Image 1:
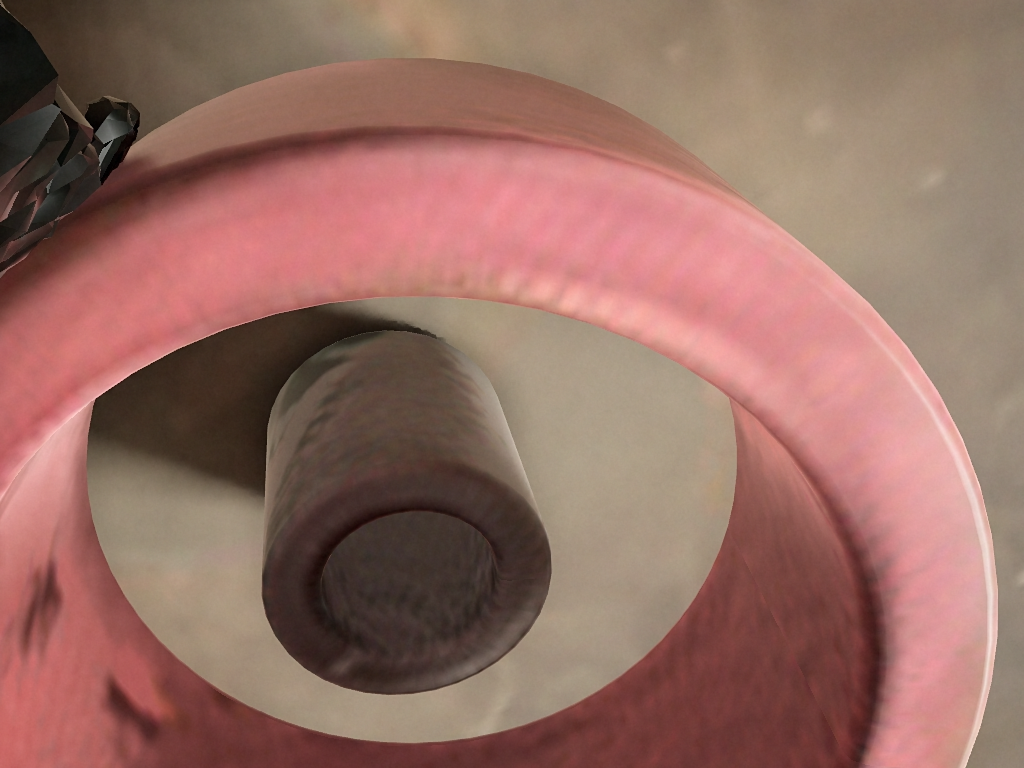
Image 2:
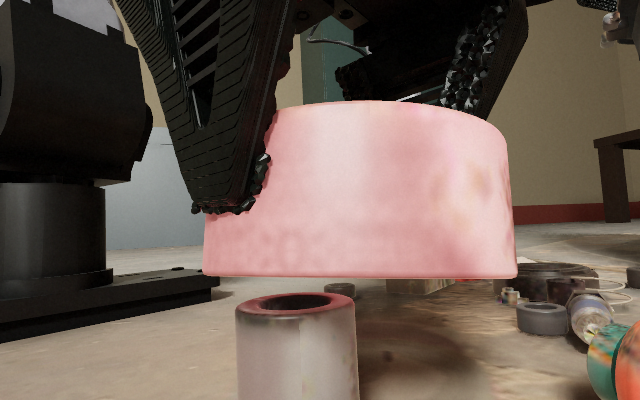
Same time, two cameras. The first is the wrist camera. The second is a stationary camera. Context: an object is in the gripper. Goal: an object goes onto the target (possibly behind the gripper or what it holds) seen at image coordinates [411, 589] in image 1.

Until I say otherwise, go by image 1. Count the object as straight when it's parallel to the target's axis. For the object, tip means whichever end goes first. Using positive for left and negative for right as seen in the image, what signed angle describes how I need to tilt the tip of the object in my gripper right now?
6°
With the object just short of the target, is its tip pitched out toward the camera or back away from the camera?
Back away from the camera
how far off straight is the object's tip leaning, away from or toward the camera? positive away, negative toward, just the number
+5°
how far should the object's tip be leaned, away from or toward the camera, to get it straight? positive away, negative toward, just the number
-5°
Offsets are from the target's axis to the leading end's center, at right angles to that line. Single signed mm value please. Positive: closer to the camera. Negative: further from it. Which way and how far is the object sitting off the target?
14.2
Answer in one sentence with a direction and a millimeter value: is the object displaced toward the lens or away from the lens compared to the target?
It is displaced 14.2 mm toward the lens.
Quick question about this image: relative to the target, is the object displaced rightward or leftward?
It's displaced rightward.
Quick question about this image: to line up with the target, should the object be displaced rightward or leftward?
It should be displaced leftward.
